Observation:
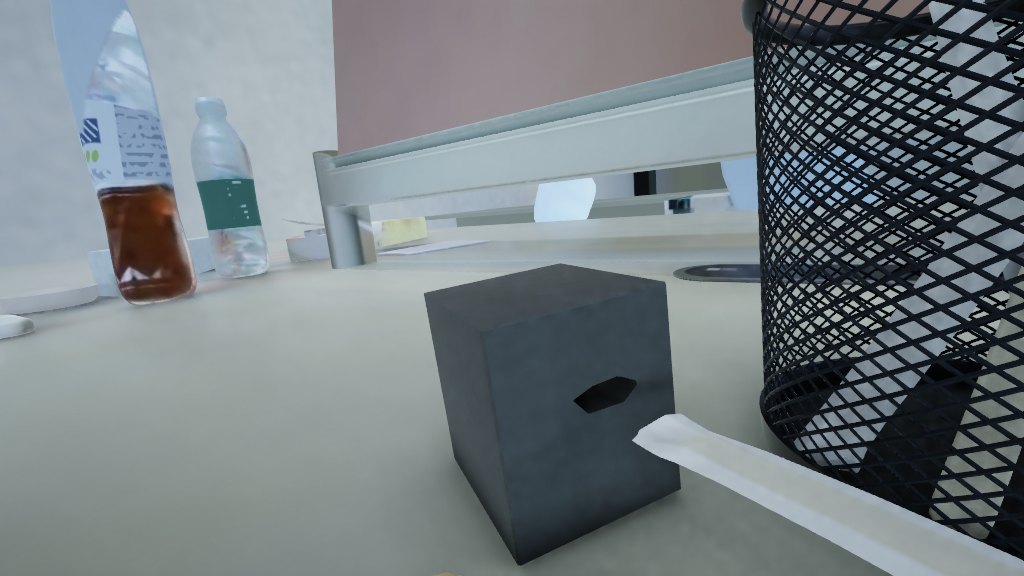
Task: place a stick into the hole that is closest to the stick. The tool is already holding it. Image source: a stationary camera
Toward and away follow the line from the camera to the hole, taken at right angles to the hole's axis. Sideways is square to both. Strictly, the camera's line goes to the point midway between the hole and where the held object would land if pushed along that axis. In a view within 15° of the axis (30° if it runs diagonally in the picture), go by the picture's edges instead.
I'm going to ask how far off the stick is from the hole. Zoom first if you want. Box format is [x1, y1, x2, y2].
[440, 16, 1000, 576]
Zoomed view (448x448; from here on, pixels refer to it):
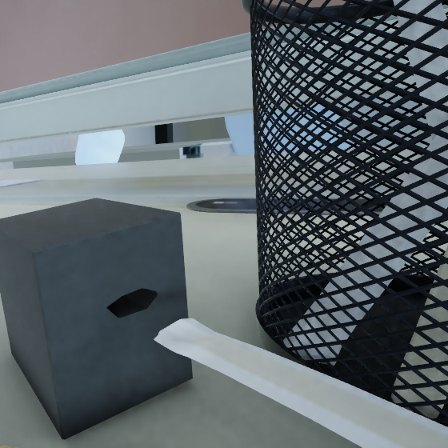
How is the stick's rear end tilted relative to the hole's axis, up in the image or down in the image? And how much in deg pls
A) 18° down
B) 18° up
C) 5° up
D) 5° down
C
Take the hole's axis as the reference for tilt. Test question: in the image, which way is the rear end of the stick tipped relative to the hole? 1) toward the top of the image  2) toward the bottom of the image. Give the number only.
1
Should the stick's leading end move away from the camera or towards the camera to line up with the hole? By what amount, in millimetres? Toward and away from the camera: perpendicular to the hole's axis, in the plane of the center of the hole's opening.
1.6 mm away
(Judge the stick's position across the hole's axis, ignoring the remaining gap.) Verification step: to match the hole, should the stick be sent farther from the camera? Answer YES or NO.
YES
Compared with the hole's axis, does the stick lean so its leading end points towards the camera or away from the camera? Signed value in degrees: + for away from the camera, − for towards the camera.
-7
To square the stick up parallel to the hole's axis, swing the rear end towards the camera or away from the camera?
Towards
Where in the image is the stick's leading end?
(170, 328)
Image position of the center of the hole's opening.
(133, 302)
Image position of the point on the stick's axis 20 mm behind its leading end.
(286, 383)
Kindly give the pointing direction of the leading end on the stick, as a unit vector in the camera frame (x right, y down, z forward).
[-0.53, -0.12, 0.84]
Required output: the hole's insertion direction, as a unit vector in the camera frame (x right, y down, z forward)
[-0.40, -0.14, 0.91]
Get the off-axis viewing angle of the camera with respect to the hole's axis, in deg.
41
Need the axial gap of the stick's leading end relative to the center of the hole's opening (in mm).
14.2
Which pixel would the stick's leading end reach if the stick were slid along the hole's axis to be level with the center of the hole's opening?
(126, 301)
